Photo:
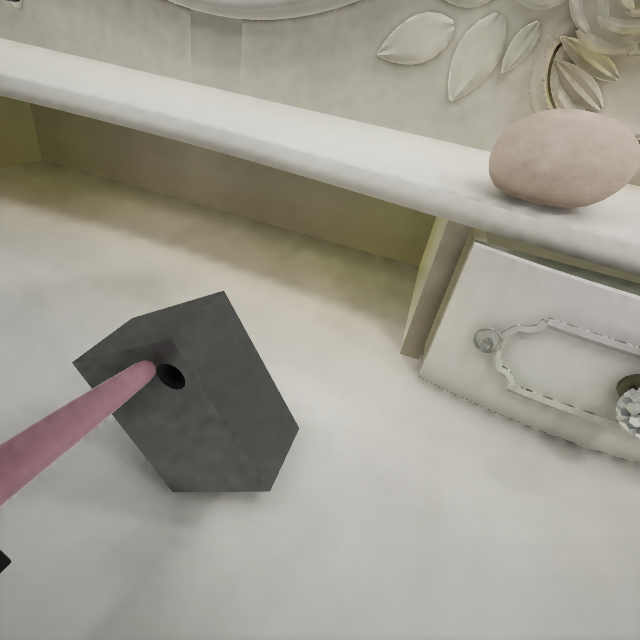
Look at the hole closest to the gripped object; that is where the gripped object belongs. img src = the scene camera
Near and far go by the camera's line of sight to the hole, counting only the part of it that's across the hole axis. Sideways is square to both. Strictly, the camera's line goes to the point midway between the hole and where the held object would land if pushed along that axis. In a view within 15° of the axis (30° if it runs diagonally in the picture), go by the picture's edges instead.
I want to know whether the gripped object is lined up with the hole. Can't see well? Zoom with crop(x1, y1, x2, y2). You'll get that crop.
crop(20, 270, 220, 470)
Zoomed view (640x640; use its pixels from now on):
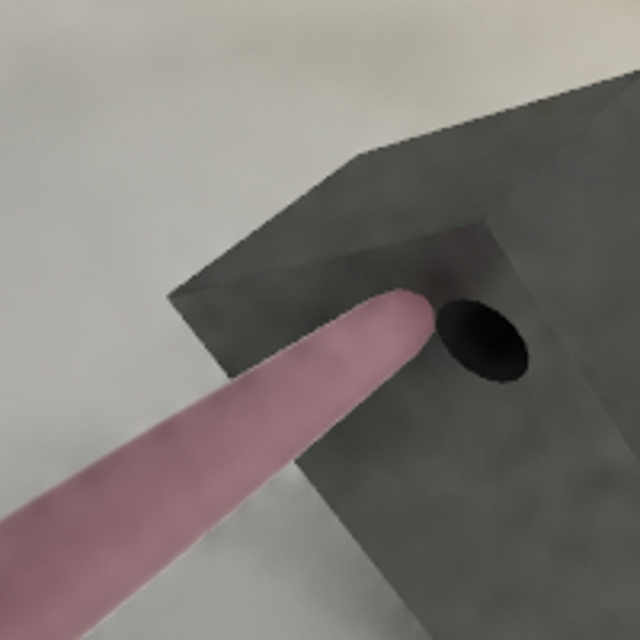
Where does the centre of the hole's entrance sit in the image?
x=482, y=341
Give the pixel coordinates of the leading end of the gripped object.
x=423, y=305
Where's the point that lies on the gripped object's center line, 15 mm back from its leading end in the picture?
x=262, y=420
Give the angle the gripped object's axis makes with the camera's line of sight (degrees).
63
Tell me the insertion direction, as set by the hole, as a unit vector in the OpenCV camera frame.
[0.30, -0.50, 0.81]
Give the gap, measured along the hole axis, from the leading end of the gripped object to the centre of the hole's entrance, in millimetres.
1
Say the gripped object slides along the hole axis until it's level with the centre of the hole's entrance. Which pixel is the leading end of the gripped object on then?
x=432, y=297
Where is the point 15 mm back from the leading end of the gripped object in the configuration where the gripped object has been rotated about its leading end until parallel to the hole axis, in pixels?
x=291, y=429
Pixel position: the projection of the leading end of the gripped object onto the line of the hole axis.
x=474, y=350
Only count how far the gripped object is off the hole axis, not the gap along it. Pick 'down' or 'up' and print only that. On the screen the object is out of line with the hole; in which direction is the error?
up
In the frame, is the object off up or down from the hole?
up
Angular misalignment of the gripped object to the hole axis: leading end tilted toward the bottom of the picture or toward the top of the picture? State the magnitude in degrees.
7° down
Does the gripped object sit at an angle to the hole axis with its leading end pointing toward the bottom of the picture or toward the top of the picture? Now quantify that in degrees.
7° down
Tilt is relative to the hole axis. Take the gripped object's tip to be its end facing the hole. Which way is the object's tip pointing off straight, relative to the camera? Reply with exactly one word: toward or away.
toward
